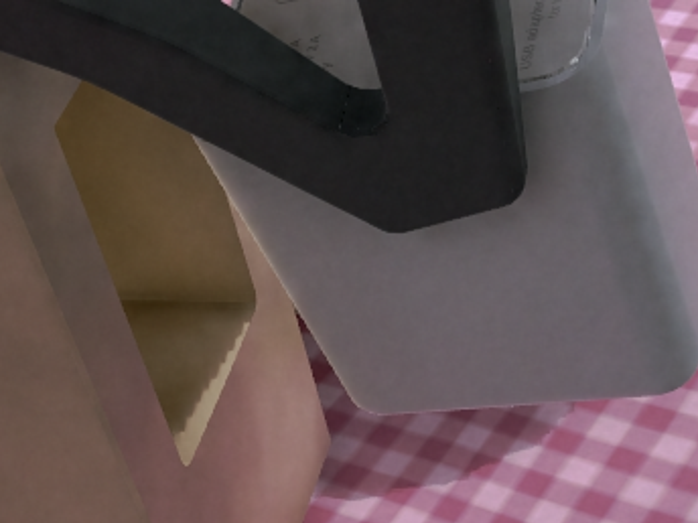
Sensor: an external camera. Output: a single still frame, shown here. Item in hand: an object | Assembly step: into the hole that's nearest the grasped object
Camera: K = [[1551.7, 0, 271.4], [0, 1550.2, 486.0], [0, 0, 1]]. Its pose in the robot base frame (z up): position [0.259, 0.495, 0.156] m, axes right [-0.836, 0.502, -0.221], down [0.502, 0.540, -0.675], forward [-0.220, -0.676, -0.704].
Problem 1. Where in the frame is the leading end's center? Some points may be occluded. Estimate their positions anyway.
x=296, y=209

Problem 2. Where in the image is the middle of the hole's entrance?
x=171, y=228

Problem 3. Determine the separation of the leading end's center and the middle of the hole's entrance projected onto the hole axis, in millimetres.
12.1 mm

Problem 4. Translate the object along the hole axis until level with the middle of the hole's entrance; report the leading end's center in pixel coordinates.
x=194, y=209

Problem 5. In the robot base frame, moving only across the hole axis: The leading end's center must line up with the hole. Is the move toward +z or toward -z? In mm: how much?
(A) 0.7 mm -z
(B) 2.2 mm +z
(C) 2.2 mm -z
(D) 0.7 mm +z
B

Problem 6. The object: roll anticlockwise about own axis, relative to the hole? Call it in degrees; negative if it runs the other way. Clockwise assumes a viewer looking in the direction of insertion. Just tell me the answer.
8

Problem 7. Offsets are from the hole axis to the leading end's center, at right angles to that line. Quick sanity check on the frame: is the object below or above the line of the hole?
Above

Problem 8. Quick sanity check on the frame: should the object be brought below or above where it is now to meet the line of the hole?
Below

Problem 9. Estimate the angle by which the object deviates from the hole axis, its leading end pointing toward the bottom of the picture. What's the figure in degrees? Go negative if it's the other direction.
7

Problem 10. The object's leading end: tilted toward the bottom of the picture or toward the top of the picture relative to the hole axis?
down

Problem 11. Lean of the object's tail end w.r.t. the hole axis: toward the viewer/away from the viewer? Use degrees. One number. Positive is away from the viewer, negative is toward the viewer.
-6

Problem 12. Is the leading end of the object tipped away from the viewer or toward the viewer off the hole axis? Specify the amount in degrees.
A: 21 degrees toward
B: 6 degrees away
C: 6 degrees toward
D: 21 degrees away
B

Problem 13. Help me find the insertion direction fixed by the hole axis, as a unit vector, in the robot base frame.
[0.68, -0.74, 0.00]

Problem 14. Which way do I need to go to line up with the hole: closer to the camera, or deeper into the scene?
Closer to the camera.

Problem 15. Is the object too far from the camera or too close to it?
Too far from the camera, by 6.1 mm.

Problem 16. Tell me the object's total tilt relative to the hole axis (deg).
9 degrees
